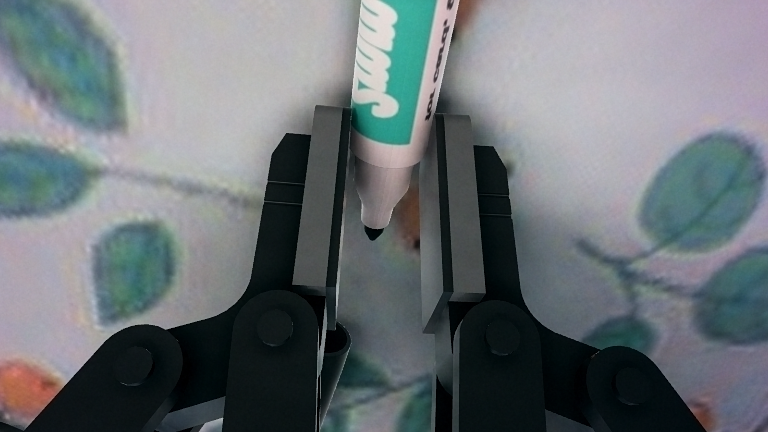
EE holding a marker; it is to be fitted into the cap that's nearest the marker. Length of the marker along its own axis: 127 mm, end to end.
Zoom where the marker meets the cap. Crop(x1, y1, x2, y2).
crop(140, 40, 490, 390)
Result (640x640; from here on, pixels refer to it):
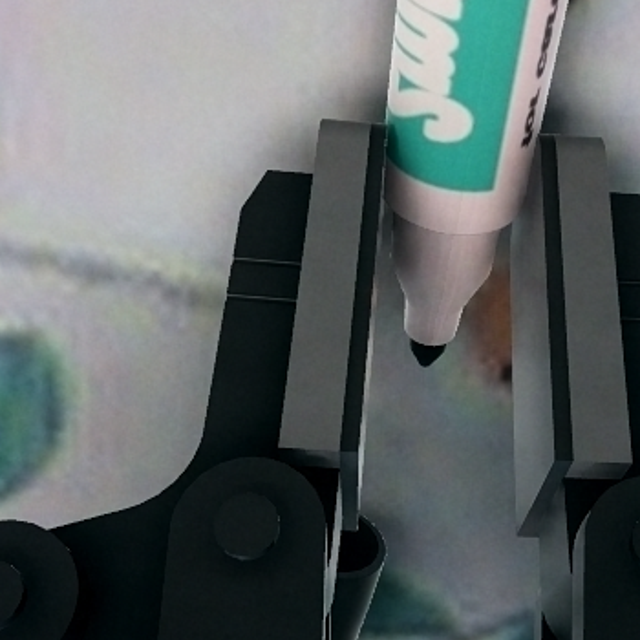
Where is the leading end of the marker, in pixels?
(424, 362)
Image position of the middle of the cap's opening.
(333, 539)
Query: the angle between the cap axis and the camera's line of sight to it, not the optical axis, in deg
50 deg
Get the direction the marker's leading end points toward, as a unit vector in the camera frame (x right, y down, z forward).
[-0.13, 0.74, 0.66]
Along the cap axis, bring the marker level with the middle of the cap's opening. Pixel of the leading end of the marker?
(368, 536)
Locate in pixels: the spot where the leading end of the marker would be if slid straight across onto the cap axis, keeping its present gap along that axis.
(387, 362)
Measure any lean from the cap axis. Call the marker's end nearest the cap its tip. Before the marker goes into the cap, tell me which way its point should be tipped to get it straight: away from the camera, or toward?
Toward
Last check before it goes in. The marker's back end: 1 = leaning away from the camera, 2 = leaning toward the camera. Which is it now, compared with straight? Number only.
2
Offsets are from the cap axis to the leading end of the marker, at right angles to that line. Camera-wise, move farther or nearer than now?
Nearer
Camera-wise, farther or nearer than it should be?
Farther
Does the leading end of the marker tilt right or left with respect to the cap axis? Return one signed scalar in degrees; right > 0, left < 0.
+7
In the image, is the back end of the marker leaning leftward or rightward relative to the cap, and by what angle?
Leftward, 7°
